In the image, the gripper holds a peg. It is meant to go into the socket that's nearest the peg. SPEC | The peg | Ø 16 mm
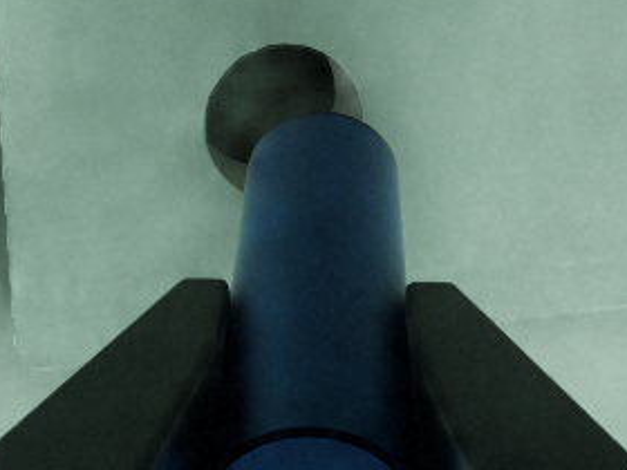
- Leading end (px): (322, 177)
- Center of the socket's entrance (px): (284, 122)
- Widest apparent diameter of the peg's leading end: 152 px
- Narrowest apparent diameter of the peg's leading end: 133 px
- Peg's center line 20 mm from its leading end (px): (319, 286)
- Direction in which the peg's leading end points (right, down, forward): [0.06, -0.33, 0.94]
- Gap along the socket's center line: 0.49 cm
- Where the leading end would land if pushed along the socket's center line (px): (313, 164)
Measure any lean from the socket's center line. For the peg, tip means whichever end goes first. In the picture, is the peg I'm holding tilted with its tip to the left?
No
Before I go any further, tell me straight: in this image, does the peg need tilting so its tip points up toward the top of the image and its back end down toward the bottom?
No
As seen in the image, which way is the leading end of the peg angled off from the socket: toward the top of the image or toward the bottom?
top
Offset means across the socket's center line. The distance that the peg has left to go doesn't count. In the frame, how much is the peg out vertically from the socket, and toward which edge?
4.8 mm, toward the bottom edge
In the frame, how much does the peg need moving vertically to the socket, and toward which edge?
4.8 mm, toward the top edge
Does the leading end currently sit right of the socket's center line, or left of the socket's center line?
Right
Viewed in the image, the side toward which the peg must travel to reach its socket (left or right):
Left
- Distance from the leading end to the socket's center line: 0.58 cm
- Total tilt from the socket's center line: 18°
